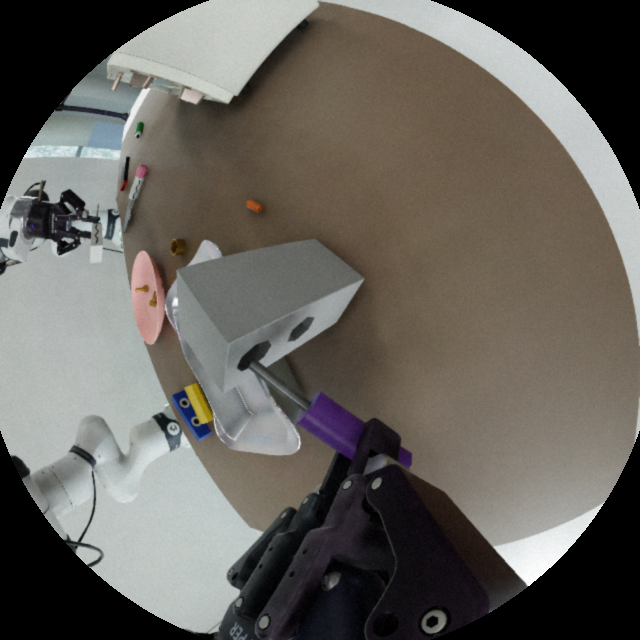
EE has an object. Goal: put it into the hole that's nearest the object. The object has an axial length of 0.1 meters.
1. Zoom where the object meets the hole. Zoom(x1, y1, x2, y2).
zoom(160, 280, 390, 510)
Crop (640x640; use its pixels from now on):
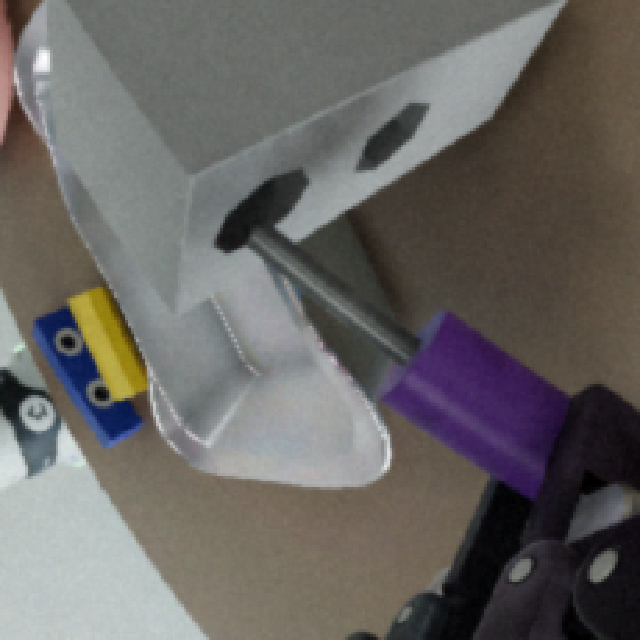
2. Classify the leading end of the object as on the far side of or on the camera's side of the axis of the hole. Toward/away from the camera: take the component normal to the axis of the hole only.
Camera's side
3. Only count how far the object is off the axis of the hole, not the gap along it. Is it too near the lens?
Yes
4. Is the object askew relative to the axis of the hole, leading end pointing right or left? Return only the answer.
Left
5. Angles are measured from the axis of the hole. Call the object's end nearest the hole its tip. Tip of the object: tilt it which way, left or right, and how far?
10° to the right
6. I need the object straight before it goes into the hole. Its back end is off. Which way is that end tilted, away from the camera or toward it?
Away from the camera.
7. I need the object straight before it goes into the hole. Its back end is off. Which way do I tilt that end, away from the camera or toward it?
Toward the camera.
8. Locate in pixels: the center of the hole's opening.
[262, 212]
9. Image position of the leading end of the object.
[253, 230]
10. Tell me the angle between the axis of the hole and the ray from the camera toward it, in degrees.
70
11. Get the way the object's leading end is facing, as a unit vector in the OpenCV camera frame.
[-0.79, -0.61, 0.04]
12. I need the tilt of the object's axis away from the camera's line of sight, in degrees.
81
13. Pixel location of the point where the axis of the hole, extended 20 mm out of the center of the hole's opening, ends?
[329, 289]
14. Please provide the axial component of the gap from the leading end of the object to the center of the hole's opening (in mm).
4
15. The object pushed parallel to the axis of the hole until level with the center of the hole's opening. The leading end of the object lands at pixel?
[239, 214]
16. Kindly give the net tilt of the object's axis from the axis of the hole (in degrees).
15
